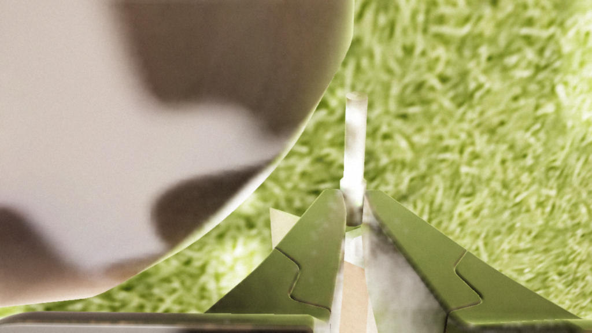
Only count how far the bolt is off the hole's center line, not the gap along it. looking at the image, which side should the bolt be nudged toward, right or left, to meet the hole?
right

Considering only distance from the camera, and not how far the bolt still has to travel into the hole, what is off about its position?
It is too far from the camera

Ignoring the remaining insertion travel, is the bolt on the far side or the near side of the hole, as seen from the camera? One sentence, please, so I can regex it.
It is on the far side.
